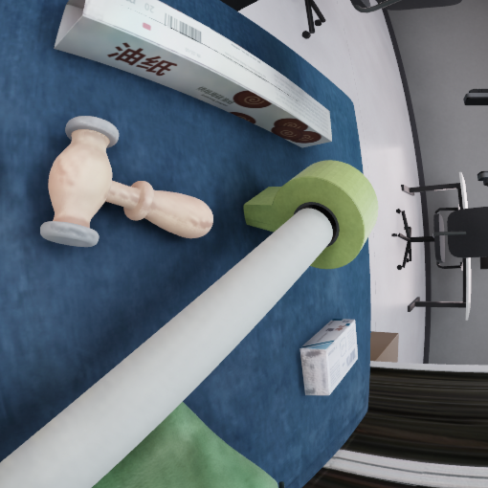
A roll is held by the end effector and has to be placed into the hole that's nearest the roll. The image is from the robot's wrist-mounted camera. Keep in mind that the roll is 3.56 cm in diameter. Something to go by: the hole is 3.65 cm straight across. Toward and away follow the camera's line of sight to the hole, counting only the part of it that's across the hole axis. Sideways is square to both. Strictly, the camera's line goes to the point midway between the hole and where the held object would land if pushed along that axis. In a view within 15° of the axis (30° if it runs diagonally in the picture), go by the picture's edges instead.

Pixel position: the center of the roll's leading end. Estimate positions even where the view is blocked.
[312, 228]
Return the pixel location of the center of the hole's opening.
[315, 225]
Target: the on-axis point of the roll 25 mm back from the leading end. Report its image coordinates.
[297, 243]
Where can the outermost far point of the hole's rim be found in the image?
[303, 238]
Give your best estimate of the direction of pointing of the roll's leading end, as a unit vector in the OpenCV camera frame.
[0.61, -0.50, 0.61]
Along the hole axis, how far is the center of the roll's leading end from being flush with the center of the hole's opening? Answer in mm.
4.6 mm
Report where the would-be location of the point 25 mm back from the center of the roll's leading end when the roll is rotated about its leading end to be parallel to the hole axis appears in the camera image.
[299, 242]
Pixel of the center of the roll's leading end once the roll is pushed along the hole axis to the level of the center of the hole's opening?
[314, 226]
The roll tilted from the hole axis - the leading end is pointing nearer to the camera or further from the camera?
nearer
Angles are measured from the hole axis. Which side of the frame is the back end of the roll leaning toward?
Left
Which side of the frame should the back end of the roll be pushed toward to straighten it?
Right
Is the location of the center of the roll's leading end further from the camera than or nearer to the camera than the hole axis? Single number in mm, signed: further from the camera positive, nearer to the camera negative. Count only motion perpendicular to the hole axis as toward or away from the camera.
+0.9
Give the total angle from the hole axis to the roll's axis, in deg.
3 degrees
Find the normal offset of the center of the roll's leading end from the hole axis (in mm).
0.9 mm
